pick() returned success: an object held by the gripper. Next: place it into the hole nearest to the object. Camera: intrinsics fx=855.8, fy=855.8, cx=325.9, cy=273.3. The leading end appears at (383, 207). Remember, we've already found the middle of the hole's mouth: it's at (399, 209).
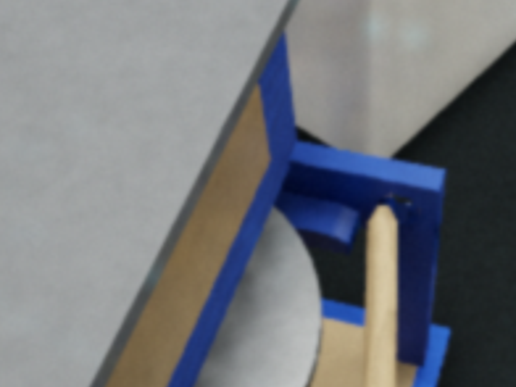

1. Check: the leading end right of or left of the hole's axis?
Left
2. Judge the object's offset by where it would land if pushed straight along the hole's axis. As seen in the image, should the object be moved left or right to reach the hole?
Right
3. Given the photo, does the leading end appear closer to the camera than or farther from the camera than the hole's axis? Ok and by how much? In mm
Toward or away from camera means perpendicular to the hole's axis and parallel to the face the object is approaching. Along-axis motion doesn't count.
Closer, 1.8 mm
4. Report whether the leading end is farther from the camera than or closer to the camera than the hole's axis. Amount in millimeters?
Closer, 1.8 mm
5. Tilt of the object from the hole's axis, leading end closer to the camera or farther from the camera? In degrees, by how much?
Closer, 4 degrees
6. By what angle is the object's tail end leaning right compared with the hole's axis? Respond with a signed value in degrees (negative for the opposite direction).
15
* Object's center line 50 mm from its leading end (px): (379, 380)
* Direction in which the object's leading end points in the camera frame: [0.05, -0.89, 0.45]
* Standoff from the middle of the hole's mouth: 2.3 mm
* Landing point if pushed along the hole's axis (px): (385, 201)
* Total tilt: 16 degrees
